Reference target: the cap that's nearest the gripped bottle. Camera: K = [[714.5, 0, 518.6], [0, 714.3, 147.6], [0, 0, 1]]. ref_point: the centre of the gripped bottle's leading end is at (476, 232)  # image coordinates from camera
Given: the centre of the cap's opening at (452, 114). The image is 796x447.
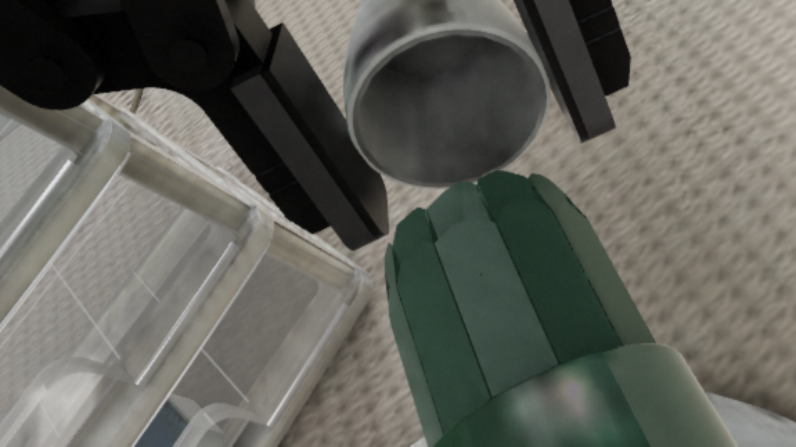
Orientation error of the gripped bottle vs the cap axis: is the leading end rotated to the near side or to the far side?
near side

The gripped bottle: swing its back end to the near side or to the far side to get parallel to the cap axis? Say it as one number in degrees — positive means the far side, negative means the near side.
-9.8
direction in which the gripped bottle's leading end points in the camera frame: [-0.37, -0.71, 0.60]

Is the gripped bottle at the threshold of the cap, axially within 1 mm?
no
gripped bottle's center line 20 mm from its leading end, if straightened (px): (507, 337)
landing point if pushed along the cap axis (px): (443, 119)
